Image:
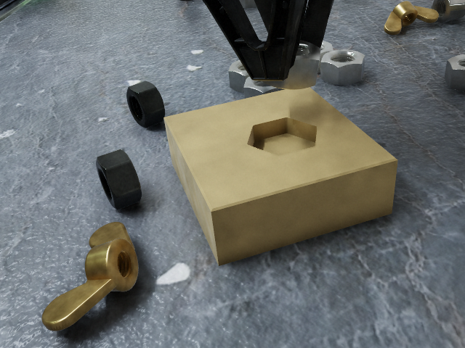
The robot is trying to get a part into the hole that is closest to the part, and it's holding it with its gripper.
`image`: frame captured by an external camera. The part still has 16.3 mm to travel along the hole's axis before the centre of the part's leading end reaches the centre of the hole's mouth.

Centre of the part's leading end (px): x=287, y=78
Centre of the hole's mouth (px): x=282, y=135
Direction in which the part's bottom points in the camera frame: [-0.05, 0.83, 0.55]
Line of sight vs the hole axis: 60°
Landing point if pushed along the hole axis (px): x=288, y=114
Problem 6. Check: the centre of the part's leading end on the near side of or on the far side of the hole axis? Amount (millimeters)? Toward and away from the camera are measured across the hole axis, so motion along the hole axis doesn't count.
Far side, 18 mm
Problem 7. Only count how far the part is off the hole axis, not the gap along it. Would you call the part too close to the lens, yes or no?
No
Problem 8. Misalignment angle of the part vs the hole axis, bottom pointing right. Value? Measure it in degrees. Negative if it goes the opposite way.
-8
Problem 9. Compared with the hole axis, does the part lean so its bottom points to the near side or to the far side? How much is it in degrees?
Near side, 1°
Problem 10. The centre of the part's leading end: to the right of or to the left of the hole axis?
Right
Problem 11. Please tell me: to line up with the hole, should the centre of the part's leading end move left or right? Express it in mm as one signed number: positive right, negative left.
-3
